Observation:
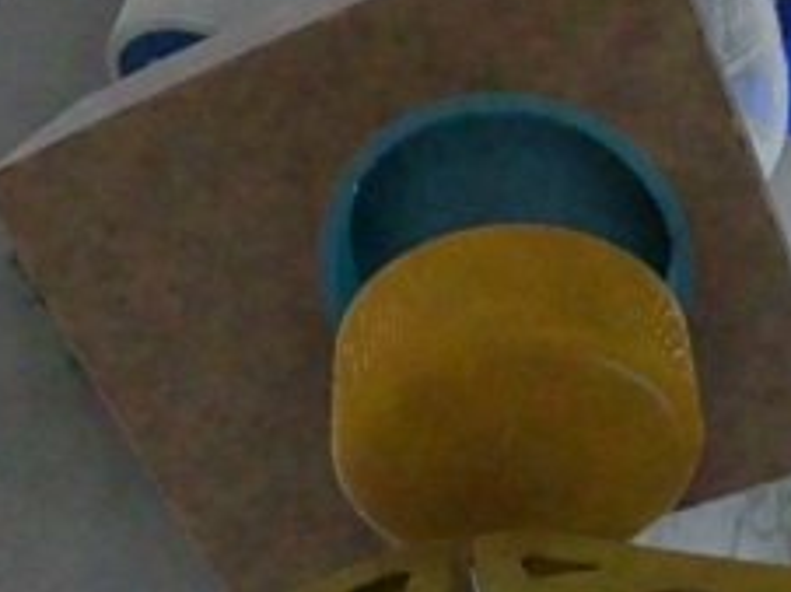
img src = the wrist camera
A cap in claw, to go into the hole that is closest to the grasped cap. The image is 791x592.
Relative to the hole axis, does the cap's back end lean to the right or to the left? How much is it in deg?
10 degrees right
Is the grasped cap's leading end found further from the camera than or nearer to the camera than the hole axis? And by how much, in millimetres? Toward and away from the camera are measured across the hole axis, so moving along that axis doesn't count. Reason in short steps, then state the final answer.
Leading end at (512, 363), hole at (502, 275)
Gap along the axis ≈ 13.6 mm
Pushed straight in, it lands at (524, 294)
Its miss has a component of 14.6 px further from the camera
Scale that way ≈ 9.46 px/mm
Offset = 14.6 / 9.46 = 1.5 mm
Answer: 1.5 mm further
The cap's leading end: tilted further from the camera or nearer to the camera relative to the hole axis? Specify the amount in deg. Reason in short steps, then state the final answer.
If it were straight, the cap would be seen about 30° from end-on
It's seen about 44° from end-on
Its back end leans 44 - 30 = 14° further from the camera, so its leading end points nearer to the camera
Answer: 14 degrees nearer
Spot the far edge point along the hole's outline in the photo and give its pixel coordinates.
(475, 418)
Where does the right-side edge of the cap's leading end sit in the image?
(682, 376)
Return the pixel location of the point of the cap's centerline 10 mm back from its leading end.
(518, 450)
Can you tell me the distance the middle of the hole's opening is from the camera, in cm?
11.7 cm
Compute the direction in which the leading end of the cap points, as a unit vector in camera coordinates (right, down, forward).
[-0.05, -0.63, 0.78]
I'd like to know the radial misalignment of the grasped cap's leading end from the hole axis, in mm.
2.8
